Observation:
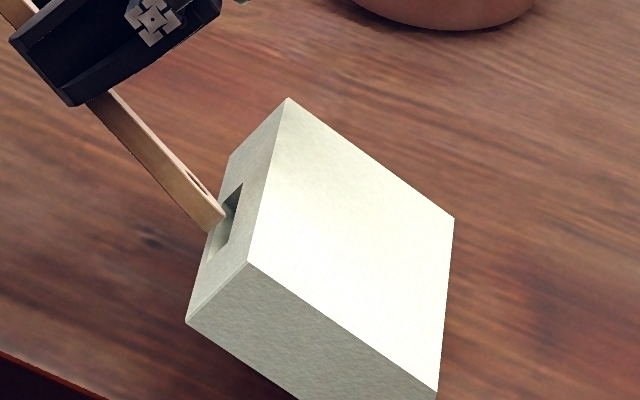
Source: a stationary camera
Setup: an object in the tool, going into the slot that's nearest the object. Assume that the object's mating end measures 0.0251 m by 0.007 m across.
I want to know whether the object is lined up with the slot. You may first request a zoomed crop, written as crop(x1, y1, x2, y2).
crop(0, 10, 310, 320)
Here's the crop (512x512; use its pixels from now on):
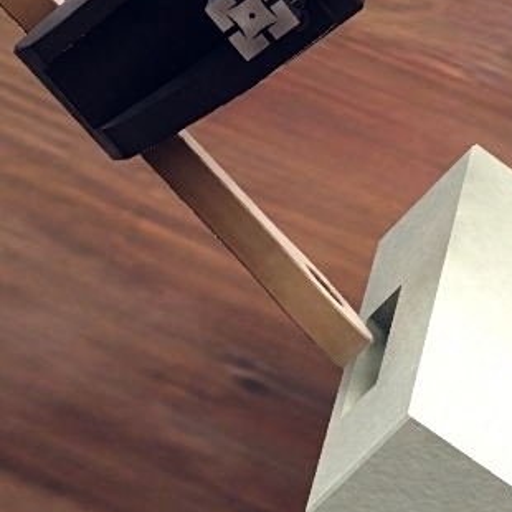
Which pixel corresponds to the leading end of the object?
(358, 352)
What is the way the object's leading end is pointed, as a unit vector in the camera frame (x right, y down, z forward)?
[0.65, 0.71, 0.27]
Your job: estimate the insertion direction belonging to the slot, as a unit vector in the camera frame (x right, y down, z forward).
[0.78, 0.56, 0.29]
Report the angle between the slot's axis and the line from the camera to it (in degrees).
75
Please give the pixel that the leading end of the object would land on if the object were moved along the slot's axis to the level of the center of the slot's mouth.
(365, 356)
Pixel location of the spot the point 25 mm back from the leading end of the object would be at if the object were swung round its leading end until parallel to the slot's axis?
(239, 268)
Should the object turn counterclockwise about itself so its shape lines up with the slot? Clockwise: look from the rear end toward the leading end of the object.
No
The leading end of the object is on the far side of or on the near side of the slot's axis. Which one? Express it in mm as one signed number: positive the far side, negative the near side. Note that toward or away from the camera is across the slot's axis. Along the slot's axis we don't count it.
+0.8
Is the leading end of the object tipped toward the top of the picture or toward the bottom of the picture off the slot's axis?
Down
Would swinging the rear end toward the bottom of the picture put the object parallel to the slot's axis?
Yes
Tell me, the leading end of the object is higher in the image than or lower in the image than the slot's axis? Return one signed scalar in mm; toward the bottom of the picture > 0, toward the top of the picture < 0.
+1.5
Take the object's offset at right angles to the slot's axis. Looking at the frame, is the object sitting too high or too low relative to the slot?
Too low
